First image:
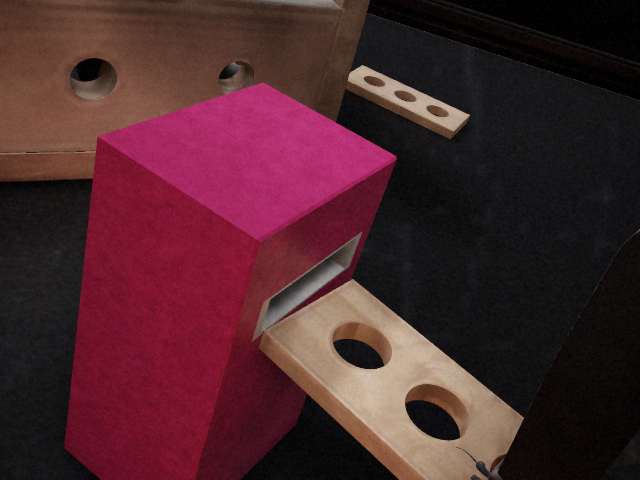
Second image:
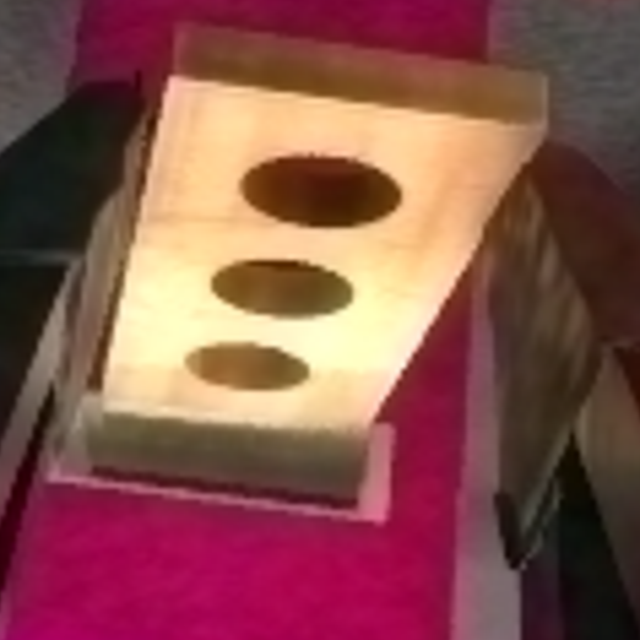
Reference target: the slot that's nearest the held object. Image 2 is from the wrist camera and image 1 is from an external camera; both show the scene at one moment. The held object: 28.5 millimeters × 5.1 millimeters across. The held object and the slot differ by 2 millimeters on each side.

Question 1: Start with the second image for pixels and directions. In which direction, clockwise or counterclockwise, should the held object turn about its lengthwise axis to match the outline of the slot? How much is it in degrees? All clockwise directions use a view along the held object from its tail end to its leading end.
2° clockwise
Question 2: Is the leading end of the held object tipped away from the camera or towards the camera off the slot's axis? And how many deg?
0°
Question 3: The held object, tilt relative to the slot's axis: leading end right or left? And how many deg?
8° left
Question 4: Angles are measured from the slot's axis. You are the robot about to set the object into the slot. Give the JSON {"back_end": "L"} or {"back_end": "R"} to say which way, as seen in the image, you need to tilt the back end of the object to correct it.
{"back_end": "L"}
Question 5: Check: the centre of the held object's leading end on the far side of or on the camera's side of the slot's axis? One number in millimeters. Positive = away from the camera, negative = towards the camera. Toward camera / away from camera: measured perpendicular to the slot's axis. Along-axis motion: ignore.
6
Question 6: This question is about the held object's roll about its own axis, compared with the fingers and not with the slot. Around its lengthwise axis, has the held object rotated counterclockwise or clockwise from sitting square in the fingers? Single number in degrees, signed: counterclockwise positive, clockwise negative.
1
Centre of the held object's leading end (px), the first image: (307, 311)
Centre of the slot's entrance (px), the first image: (311, 282)
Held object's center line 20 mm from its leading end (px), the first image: (377, 372)
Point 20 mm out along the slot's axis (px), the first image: (390, 334)
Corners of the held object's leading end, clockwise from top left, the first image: (262, 329), (352, 278), (346, 295), (256, 347)
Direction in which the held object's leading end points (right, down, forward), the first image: [-0.71, -0.57, 0.41]
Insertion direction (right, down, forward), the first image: [-0.80, -0.50, 0.33]
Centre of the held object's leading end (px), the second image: (234, 394)
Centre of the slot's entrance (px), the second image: (215, 452)
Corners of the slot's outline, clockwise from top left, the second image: (72, 393), (370, 429), (363, 513), (57, 474)
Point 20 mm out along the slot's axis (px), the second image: (211, 388)
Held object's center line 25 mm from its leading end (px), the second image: (270, 303)
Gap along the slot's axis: 2 mm
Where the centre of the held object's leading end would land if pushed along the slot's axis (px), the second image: (234, 400)
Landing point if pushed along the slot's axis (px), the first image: (300, 306)
